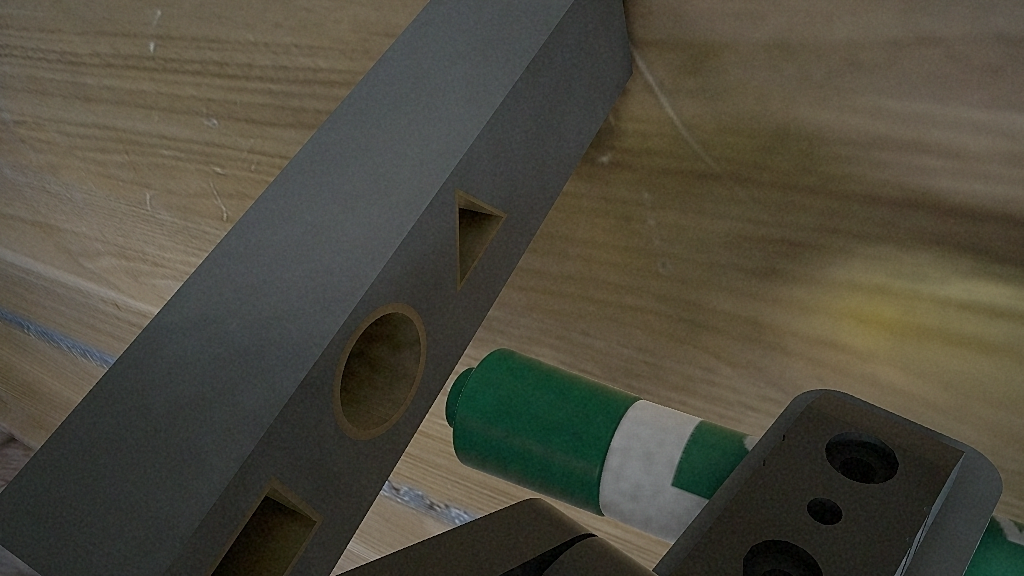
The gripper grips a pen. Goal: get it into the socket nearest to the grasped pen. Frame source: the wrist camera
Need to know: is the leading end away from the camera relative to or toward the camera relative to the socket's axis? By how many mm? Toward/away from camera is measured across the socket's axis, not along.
toward, 2.6 mm

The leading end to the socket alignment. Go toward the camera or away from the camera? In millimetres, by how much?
away, 2.6 mm

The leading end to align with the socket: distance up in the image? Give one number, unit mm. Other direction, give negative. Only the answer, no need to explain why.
-0.5

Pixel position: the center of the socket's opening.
[383, 371]

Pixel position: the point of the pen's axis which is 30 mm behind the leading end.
[643, 464]

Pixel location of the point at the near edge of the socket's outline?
[347, 358]

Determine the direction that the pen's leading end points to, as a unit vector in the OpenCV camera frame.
[-0.85, -0.23, 0.47]

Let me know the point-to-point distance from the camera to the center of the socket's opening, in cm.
12.6 cm

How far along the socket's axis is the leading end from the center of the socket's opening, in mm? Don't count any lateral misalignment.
17.7 mm

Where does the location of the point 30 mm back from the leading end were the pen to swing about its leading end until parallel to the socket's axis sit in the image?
[644, 463]

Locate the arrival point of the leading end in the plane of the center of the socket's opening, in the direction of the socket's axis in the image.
[375, 365]

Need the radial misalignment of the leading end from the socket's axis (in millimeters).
2.6 mm

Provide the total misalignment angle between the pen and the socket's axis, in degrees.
0.5°
